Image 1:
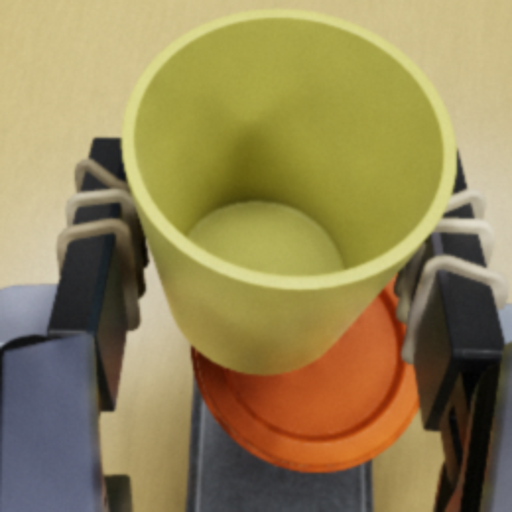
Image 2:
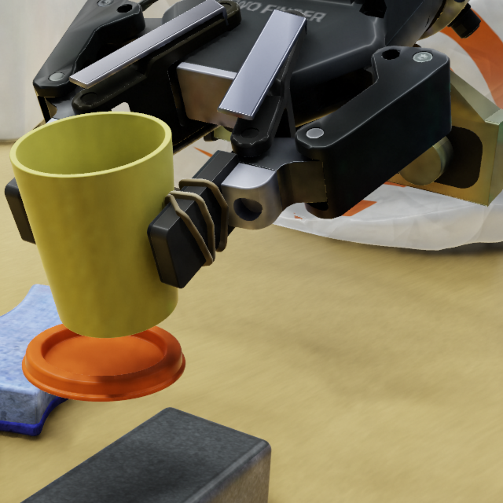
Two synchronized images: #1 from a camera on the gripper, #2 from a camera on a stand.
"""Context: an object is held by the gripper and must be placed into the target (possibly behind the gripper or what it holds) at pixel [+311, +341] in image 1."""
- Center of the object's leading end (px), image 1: (258, 282)
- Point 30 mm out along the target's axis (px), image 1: (327, 323)
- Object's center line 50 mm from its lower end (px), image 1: (284, 146)
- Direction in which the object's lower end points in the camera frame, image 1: [0.03, 0.55, 0.84]
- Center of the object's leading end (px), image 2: (119, 305)
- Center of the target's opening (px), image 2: (104, 347)
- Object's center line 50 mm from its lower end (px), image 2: (92, 154)
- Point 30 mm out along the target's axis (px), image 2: (104, 259)
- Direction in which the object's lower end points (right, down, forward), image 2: [0.09, 0.87, 0.49]
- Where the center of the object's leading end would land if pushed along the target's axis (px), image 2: (118, 367)
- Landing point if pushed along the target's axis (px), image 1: (255, 299)

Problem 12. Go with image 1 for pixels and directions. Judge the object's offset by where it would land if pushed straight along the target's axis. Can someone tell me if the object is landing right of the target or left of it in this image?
It's landing left of it.

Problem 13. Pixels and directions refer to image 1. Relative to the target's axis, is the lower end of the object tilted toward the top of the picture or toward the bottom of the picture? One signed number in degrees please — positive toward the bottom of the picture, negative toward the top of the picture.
12

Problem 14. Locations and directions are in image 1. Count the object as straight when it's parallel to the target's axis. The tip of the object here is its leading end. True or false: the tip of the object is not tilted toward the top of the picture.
True

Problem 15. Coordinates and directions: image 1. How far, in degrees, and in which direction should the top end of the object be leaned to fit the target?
3° to the left

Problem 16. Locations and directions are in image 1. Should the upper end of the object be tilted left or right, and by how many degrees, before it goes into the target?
Left, 3 degrees

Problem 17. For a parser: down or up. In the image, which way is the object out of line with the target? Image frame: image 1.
up

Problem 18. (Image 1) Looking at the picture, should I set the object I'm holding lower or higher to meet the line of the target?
lower

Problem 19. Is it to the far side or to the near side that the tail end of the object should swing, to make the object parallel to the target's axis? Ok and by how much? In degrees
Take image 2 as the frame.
Far side, 8°

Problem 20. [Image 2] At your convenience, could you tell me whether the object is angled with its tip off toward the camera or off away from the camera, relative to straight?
Away

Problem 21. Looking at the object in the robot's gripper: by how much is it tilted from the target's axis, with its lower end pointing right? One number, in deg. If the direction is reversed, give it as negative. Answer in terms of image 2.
9
